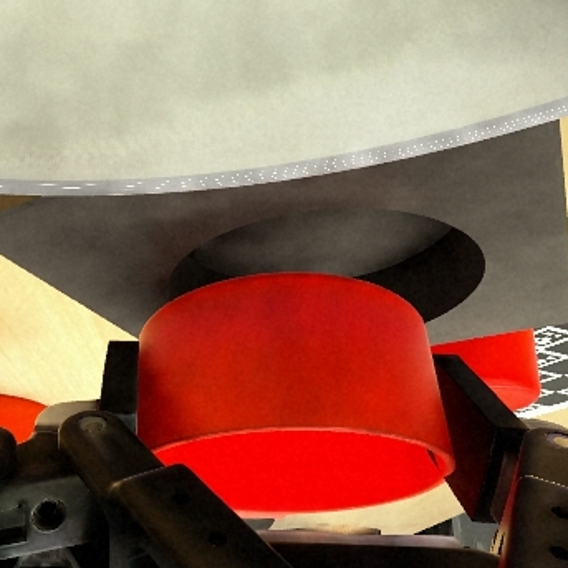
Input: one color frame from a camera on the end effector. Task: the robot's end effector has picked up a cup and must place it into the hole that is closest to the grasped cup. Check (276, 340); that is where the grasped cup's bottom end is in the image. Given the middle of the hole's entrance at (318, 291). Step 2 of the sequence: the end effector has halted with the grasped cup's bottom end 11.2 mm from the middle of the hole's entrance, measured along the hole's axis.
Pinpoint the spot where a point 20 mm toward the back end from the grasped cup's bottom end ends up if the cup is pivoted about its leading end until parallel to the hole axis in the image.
(280, 417)

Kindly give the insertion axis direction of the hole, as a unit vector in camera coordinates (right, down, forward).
[0.02, -0.92, 0.40]

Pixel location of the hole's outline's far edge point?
(318, 346)

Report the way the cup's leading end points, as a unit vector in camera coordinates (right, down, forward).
[0.03, -0.88, 0.47]

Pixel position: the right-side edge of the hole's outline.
(481, 279)

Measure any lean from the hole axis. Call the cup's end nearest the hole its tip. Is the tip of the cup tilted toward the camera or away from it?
away

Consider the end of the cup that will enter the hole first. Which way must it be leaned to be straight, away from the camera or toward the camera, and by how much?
Toward the camera, 4°

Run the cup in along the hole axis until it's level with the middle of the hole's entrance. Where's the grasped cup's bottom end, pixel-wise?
(274, 300)

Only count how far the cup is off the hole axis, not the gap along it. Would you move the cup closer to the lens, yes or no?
Yes

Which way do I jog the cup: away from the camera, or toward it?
toward
